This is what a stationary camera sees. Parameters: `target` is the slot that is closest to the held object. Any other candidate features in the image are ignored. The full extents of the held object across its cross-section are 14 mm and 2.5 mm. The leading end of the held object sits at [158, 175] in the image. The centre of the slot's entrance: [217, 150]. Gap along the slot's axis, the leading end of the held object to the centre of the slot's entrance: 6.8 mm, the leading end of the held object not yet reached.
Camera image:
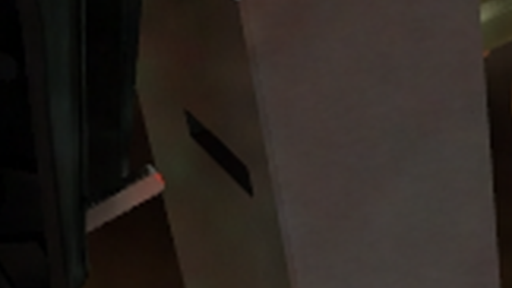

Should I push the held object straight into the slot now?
Not yet. Swing the held object's tail end 9 degrees toward the top of the picture and 11 degrees nearer to the camera, pivoting on its leading end. Roll it 9 degrees clockwise, as seen from its tail end. Then push it straight in.

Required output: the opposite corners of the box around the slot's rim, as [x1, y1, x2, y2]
[184, 108, 253, 198]

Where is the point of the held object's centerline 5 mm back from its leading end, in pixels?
[116, 198]

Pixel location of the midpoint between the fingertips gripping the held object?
[49, 232]

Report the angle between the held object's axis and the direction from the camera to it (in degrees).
88 degrees

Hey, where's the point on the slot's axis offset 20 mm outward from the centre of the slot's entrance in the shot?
[39, 216]

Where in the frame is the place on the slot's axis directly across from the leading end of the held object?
[156, 172]

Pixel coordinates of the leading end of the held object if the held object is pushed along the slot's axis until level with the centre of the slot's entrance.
[218, 153]
